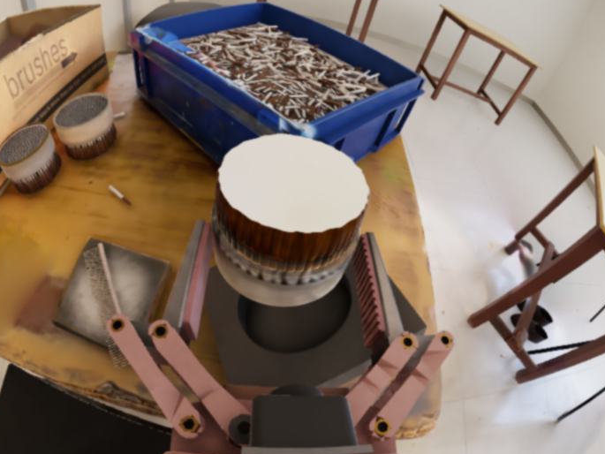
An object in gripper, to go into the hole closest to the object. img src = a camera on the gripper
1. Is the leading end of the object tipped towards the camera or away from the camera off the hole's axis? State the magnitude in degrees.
Away, 10°
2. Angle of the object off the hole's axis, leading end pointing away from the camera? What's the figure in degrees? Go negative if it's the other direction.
10
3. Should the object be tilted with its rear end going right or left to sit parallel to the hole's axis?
Left
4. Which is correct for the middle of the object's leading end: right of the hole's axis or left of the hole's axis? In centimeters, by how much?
Right, 0.49 cm
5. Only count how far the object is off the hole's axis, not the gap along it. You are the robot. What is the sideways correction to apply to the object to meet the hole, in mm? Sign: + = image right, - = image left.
-4.9 mm
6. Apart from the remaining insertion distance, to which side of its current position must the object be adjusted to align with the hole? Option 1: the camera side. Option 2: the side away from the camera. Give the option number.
1
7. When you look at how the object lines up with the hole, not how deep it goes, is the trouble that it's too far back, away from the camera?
Yes
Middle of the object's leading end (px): [281, 247]
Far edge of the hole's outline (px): [277, 257]
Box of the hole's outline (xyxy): [237, 253, 351, 353]
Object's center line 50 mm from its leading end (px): [292, 185]
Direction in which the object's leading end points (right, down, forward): [-0.13, 0.61, 0.78]
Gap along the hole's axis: 4.95 cm
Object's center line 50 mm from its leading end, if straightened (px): [258, 183]
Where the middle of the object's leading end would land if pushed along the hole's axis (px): [297, 290]
